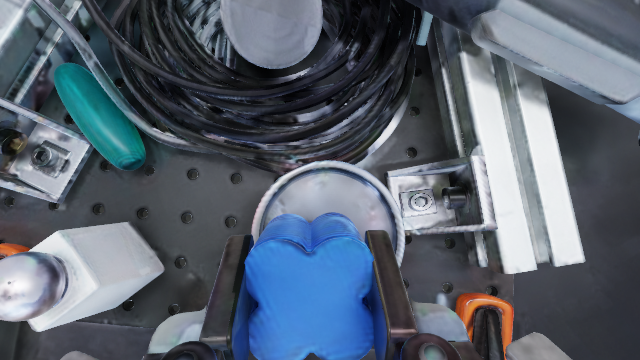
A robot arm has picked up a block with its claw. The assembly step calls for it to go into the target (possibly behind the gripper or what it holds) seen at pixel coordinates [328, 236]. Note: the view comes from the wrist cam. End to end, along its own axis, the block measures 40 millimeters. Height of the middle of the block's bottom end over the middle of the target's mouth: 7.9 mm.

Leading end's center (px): (311, 259)
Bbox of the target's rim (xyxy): [259, 168, 396, 307]
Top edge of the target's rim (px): (328, 168)
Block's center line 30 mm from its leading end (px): (310, 288)
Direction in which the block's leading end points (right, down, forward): [-0.02, -0.07, 1.00]
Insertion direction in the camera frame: [-0.03, 0.11, 0.99]
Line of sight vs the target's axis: 4°
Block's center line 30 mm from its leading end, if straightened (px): (311, 271)
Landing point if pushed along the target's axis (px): (311, 256)
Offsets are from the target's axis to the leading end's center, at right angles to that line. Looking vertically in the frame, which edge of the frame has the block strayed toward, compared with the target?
The bottom edge
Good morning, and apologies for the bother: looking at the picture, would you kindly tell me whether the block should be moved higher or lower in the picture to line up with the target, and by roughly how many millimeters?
Higher, by 8.3 mm
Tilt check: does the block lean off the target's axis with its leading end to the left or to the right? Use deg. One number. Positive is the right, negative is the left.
0
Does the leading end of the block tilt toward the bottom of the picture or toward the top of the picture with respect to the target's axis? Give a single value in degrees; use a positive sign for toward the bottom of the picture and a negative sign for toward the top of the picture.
-10
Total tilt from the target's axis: 10°
